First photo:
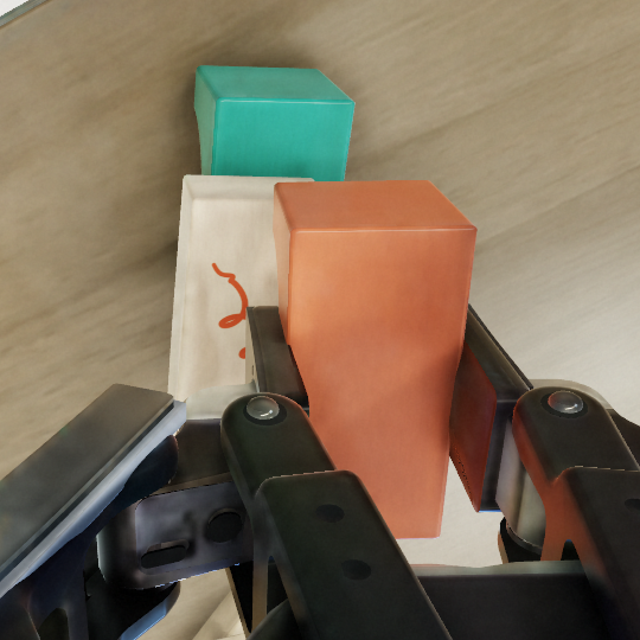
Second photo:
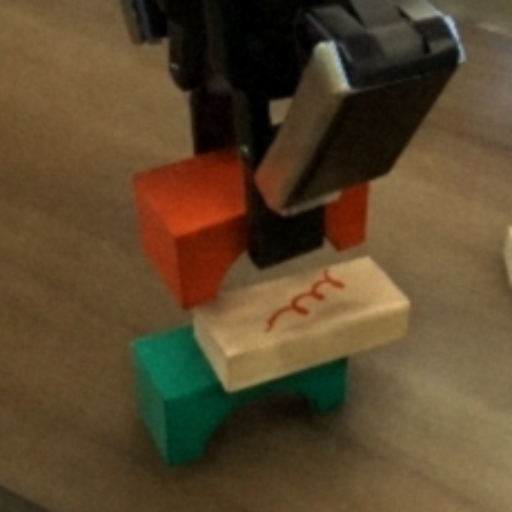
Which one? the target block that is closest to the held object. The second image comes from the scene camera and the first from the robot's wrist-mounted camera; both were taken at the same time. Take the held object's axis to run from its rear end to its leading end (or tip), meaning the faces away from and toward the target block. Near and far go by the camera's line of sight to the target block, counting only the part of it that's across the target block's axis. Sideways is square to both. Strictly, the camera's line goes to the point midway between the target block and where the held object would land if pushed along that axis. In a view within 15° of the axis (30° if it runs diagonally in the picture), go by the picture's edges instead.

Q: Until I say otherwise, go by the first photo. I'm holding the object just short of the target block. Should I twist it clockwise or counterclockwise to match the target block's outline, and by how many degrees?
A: Clockwise, 4 degrees.
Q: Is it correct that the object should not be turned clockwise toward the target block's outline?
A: No
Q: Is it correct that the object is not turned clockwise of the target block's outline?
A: Yes
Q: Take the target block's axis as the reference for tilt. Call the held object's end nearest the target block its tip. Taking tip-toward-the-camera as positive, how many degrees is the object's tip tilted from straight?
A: -8 degrees
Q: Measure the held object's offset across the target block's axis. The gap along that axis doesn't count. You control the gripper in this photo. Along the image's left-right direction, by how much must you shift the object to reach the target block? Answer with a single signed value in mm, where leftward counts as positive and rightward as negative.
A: +18.3 mm
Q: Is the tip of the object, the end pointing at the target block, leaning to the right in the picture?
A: Yes
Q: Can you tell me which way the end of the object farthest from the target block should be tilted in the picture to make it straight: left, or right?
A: Right
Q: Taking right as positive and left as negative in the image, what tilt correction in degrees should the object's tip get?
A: -4°
